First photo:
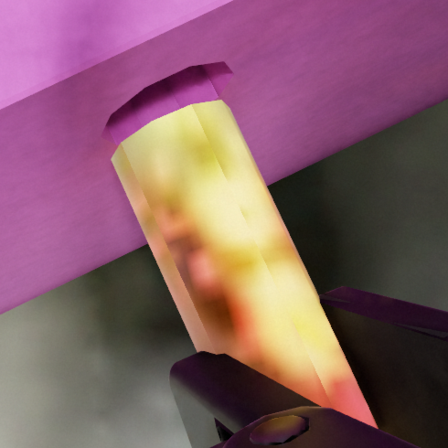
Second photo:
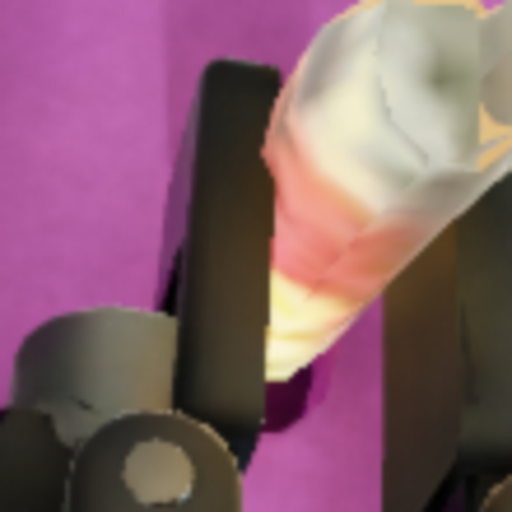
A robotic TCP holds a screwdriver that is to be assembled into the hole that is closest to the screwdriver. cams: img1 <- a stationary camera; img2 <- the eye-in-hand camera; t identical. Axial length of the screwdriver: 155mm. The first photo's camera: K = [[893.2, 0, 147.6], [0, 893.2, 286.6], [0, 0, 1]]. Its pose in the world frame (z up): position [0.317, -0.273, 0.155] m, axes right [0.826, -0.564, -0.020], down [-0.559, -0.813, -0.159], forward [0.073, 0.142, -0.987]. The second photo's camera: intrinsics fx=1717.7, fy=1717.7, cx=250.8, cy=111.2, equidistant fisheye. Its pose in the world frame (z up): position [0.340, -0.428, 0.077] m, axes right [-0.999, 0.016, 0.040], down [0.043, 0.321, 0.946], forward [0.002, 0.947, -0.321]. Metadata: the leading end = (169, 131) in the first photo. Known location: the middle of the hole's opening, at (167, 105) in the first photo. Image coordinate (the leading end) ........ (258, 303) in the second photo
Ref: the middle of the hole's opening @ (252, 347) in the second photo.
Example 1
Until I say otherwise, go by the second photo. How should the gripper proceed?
Swing the screwdriver's tail end 2.1° left and 2.9° down in the image, pivoting on its leading end. Move the screwdriver 5 mm down in the image. Then push it straight in.
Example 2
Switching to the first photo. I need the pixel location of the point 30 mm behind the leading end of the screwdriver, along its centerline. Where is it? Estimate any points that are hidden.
(260, 330)
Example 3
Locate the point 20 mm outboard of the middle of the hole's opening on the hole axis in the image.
(235, 236)
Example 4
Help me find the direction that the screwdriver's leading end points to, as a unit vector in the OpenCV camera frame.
[-0.40, -0.91, 0.11]
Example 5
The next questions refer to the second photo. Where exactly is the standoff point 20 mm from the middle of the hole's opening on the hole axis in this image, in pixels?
(277, 309)
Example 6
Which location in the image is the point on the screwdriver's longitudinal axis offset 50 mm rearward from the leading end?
(357, 147)
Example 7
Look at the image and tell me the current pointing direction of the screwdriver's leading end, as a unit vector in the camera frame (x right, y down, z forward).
[-0.16, 0.37, 0.91]
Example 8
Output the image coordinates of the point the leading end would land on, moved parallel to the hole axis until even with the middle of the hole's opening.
(256, 307)
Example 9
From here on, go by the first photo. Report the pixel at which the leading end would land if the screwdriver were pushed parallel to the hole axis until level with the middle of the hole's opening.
(163, 119)
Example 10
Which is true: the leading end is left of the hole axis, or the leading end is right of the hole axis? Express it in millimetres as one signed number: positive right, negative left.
-1
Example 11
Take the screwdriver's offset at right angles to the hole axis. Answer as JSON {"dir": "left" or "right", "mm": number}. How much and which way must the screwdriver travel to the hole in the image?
{"dir": "right", "mm": 1}
